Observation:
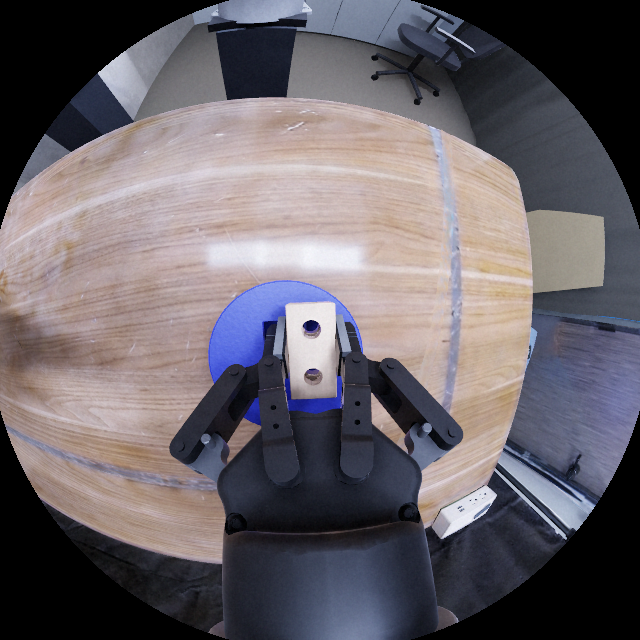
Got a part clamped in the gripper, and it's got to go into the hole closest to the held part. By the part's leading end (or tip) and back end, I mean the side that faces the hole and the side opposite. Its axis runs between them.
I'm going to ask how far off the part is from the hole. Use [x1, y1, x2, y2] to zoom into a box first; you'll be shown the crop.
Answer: [190, 250, 410, 470]
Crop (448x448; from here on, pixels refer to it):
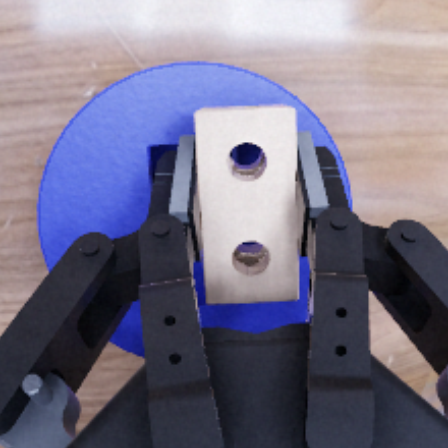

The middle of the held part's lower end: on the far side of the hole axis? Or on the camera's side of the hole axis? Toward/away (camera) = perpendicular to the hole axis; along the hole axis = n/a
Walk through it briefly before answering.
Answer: Leading end at [246, 190], hole at [197, 228]
Gap along the axis ≈ 3.6 mm
Pushed straight in, it lands at [245, 188]
Its miss has a component of 19.6 px towards the camera
Scale that way ≈ 2.61 px/mm
Offset = 19.6 / 2.61 = 7.5 mm
Final answer: camera's side

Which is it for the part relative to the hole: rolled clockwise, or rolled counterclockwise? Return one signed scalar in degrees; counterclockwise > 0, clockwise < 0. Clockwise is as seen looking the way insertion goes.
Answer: -1
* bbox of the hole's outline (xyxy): [146, 140, 245, 308]
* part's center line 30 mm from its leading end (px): [248, 211]
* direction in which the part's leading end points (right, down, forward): [-0.06, -0.11, 0.99]
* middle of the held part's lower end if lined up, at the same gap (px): [197, 231]
